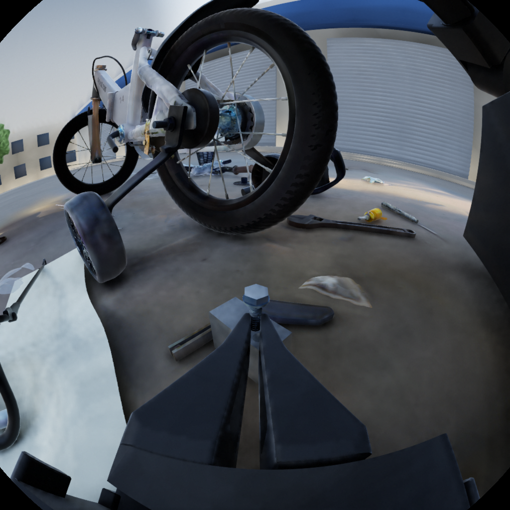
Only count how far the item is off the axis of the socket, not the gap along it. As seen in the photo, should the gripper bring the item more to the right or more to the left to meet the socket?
It should bring it more to the right.

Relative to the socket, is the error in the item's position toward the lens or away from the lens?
Toward the lens

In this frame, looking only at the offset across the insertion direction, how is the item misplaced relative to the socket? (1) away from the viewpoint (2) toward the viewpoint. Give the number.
2
